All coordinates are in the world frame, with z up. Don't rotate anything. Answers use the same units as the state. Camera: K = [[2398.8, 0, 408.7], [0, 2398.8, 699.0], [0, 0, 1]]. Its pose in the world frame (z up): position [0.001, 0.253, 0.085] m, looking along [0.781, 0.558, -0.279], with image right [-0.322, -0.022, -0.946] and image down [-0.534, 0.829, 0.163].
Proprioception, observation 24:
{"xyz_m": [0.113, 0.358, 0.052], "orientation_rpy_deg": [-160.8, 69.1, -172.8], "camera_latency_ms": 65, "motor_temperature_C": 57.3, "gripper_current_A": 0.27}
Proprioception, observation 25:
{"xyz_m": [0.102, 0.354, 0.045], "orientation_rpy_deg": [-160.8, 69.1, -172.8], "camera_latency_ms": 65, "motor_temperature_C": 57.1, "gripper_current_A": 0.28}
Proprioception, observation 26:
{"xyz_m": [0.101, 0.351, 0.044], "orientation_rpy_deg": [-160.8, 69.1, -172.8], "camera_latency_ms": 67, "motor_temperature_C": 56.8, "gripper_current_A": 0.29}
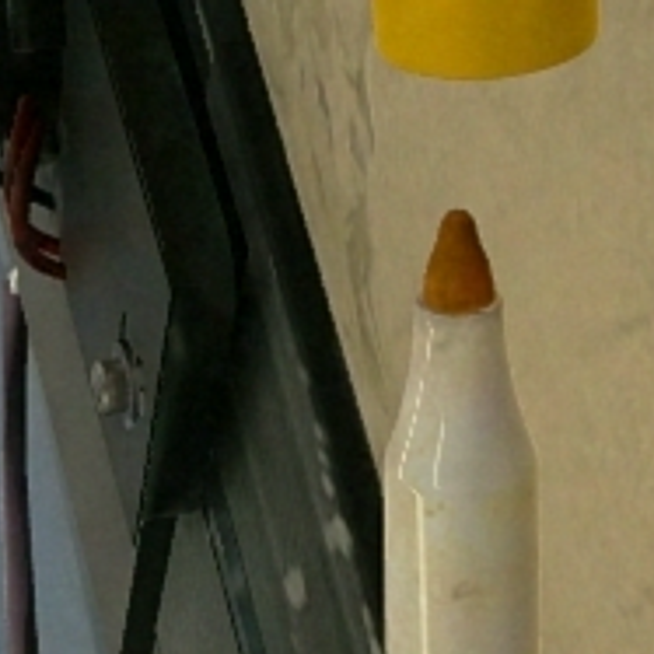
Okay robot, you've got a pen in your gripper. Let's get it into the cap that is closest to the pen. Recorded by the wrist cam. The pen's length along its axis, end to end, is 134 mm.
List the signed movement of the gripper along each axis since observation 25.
[-0.001, -0.003, -0.001]

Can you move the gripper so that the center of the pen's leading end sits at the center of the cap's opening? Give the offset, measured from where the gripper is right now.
[0.005, -0.006, -0.003]

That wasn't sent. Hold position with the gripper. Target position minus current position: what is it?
[0.000, 0.000, 0.000]
